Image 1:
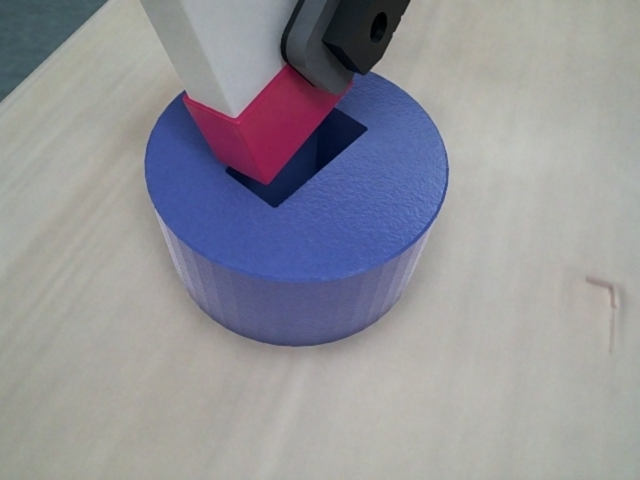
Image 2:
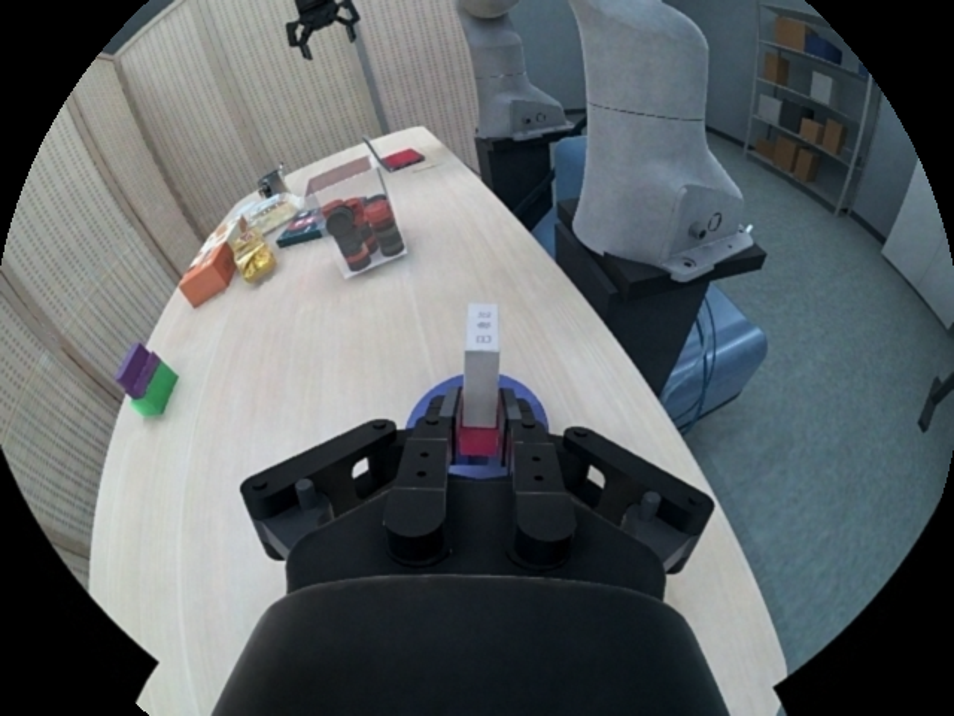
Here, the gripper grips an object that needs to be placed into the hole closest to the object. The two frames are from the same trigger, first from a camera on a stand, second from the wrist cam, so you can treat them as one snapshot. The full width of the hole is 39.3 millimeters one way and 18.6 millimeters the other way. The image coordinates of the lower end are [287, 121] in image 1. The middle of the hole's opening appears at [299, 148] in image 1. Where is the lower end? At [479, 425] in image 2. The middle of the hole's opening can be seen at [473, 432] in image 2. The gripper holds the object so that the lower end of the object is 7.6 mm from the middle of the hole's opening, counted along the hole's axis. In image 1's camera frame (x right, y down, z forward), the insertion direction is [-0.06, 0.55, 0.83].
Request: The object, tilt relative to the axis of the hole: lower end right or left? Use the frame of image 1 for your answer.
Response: right

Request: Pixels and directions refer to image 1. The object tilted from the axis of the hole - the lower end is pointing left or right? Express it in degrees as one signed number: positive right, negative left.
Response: 14.9

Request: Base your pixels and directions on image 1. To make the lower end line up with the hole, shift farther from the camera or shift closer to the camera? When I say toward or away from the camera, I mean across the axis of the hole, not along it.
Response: closer

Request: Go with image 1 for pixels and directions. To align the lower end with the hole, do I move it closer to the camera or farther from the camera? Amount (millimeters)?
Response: 2.6 mm closer

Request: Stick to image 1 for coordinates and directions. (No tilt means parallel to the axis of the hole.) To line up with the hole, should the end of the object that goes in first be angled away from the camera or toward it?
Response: toward

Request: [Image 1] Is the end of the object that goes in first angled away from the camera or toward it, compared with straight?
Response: away

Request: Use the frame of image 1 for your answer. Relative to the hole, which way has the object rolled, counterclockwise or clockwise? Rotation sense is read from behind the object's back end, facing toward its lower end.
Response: counterclockwise

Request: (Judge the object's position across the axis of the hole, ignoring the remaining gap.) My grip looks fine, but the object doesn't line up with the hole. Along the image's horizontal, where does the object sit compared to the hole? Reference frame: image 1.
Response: To the left of it.

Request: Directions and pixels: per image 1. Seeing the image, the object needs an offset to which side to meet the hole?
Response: The right
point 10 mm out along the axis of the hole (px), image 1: [300, 121]
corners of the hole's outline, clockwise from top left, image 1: [223, 170], [319, 97], [369, 128], [275, 209]
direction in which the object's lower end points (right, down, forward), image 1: [0.20, 0.49, 0.85]
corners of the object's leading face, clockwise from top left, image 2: [464, 398], [495, 399], [495, 456], [460, 455]
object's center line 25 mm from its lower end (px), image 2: [480, 393]
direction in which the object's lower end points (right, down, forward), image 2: [-0.02, 0.76, 0.65]
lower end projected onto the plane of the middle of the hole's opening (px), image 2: [481, 431]
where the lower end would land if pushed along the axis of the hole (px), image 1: [287, 141]

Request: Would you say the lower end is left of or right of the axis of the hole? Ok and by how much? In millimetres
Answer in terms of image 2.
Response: 4.1 mm right

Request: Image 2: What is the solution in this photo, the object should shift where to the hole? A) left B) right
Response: A
